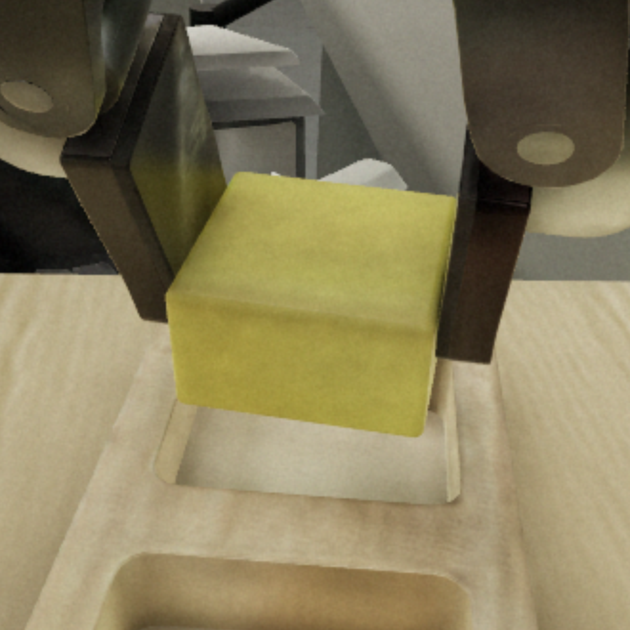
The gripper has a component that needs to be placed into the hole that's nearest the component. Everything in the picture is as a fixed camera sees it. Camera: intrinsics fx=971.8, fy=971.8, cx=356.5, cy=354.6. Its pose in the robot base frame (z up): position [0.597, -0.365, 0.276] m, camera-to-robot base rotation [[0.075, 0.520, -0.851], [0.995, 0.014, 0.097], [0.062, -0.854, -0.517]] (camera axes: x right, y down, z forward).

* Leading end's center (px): (321, 348)
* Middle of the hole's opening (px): (315, 407)
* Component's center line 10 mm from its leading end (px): (322, 288)
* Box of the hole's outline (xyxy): [142, 328, 462, 507]
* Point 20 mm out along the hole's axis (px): (322, 280)
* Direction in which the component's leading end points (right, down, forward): [-0.03, 0.77, 0.63]
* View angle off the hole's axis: 56°

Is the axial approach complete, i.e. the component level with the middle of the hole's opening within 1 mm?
No
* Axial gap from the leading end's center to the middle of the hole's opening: 10 mm
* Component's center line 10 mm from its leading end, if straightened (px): (325, 282)
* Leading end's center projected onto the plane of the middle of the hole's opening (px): (318, 409)
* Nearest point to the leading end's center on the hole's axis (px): (318, 346)

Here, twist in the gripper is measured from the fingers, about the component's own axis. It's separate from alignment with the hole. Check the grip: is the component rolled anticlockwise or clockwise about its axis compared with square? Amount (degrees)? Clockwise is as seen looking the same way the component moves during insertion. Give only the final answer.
1° clockwise

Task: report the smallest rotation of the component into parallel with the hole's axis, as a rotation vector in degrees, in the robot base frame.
[-2, -8, 0]

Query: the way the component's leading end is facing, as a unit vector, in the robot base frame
[-0.14, 0.04, -0.99]

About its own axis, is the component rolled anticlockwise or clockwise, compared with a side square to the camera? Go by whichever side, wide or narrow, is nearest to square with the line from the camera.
Clockwise

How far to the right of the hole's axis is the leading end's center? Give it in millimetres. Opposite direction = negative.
0

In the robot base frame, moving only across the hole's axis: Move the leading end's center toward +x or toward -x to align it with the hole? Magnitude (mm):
1 mm -x

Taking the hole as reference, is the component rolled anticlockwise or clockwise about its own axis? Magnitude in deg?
7° clockwise

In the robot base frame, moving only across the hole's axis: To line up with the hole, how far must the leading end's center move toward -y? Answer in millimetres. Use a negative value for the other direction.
0

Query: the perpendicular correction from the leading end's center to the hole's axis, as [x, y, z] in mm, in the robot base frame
[-0.6, -0.4, 0.0]

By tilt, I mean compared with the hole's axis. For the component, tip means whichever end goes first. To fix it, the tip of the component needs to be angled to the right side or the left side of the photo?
It needs to be angled to the left side.

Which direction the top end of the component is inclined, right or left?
It is inclined to the left.

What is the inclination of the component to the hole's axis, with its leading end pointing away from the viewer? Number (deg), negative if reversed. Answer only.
8

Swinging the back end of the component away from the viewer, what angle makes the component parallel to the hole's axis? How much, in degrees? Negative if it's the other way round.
8
